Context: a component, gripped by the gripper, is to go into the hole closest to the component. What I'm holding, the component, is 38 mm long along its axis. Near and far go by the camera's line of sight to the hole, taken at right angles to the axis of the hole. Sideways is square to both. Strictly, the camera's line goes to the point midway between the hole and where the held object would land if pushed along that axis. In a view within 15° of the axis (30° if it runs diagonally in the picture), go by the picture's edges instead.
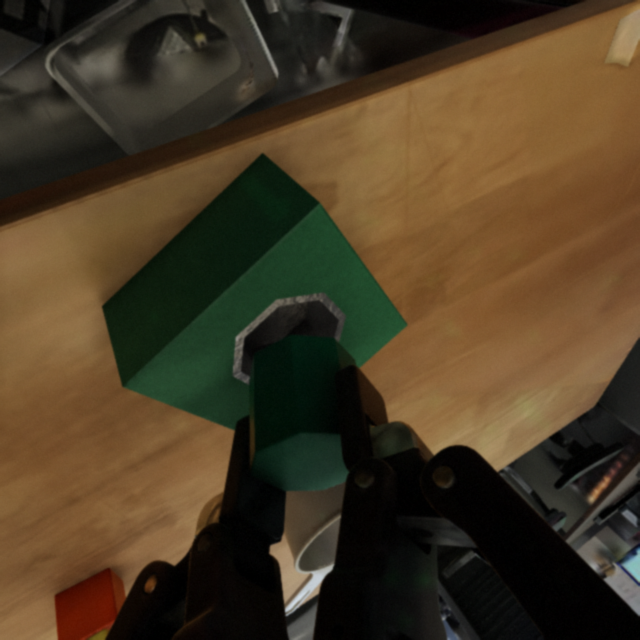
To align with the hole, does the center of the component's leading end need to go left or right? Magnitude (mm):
right, 1.9 mm
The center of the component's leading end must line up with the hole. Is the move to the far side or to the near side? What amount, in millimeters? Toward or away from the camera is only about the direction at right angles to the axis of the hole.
near side, 4.4 mm
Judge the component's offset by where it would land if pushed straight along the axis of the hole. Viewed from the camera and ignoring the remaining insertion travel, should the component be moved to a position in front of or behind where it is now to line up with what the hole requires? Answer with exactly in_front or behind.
in_front
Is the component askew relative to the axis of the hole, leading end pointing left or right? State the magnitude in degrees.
right, 21 degrees
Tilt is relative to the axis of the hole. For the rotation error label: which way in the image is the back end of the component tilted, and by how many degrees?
Left, 21°
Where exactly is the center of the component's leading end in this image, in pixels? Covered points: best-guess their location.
[301, 369]
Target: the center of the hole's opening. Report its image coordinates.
[291, 344]
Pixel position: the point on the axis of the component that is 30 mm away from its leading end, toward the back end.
[309, 442]
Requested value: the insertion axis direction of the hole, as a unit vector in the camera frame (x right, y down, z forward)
[-0.48, -0.60, 0.64]
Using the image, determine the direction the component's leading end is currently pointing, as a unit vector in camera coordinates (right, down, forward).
[-0.12, -0.70, 0.70]
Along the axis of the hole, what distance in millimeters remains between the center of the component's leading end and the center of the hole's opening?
9.0 mm
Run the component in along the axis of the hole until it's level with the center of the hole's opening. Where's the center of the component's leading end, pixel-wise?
[291, 353]
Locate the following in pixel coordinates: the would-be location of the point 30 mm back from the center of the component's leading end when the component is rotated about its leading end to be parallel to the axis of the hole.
[343, 431]
